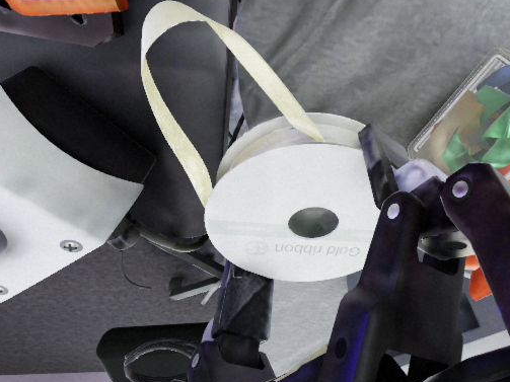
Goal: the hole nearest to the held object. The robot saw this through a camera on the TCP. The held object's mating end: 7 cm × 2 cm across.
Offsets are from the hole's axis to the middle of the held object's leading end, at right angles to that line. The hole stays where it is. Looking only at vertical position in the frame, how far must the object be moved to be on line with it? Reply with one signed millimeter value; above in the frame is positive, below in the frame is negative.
-2.3 mm

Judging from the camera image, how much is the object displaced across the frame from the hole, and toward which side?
1.5 mm toward the left

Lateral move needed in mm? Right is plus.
1.5 mm

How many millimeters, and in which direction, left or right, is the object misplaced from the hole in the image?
1.5 mm, left
